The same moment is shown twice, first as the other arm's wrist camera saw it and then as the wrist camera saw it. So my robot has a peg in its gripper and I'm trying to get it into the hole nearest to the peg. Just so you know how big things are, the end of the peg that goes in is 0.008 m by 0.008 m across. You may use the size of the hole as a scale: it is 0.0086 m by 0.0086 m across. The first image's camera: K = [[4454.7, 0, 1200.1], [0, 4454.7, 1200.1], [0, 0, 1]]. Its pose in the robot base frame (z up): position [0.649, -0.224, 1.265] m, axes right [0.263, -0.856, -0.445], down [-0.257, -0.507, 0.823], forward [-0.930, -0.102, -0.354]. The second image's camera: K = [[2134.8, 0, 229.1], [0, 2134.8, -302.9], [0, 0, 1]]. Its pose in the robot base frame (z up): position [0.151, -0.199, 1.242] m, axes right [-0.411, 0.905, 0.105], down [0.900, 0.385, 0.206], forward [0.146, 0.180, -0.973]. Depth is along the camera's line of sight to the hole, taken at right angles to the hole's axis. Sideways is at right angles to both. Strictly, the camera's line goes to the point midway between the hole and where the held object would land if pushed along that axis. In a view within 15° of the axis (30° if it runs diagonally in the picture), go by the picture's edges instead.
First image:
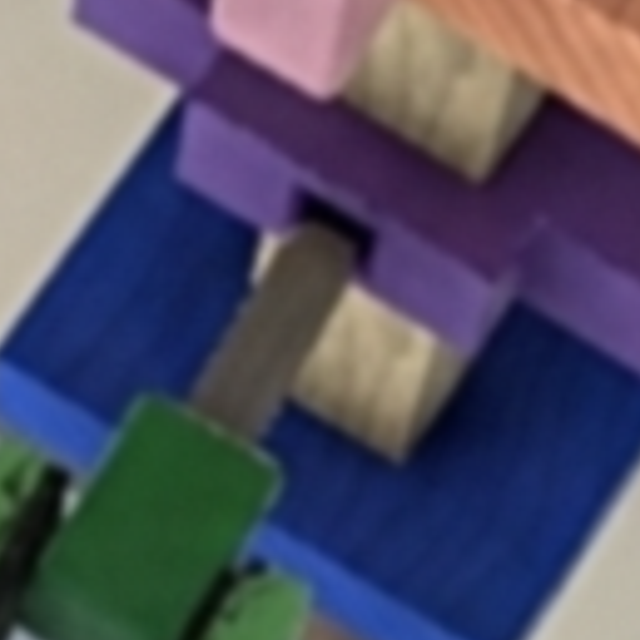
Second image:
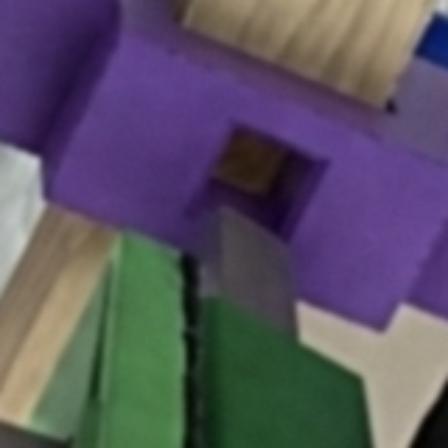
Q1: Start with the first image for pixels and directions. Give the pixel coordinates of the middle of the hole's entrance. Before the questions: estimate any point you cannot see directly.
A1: (332, 230)

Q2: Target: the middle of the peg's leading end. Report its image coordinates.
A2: (328, 241)

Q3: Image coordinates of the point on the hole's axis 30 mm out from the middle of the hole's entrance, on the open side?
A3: (180, 450)

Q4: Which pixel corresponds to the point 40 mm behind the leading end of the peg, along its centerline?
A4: (149, 547)

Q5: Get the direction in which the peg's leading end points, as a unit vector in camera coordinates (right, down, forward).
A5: [0.37, -0.84, 0.39]

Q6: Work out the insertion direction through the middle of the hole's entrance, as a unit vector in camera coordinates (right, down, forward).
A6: [0.45, -0.82, 0.35]

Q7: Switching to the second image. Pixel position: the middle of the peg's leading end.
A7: (231, 238)

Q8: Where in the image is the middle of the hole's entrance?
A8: (256, 187)

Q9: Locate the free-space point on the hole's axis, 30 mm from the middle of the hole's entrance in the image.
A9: (301, 349)

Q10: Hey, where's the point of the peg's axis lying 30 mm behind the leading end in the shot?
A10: (237, 419)

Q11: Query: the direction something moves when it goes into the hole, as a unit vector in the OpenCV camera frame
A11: [-0.11, -0.21, 0.97]

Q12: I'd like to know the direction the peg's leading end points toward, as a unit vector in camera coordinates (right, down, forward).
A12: [-0.02, -0.22, 0.97]

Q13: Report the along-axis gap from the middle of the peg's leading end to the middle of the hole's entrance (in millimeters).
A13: 3.4 mm

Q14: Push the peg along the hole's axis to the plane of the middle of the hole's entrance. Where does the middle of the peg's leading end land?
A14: (227, 222)

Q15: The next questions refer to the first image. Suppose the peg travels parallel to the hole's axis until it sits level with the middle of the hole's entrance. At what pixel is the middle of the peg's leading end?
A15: (345, 217)

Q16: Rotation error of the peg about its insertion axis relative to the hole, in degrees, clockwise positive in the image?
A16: +7

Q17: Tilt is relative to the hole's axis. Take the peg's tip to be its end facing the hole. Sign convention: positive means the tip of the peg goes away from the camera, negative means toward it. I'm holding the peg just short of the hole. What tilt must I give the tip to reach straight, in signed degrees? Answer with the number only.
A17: -4

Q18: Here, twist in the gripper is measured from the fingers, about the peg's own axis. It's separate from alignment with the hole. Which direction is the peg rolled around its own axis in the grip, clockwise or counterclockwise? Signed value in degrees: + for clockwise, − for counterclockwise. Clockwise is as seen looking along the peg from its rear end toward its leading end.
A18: +7

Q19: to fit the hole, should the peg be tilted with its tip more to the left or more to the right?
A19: right

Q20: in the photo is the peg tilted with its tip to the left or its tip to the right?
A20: left

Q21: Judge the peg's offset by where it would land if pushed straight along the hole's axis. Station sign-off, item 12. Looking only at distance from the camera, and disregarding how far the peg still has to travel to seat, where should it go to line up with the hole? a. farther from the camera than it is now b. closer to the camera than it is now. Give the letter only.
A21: a

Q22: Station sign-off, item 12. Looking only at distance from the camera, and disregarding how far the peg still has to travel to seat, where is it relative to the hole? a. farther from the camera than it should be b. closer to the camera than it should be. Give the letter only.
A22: b
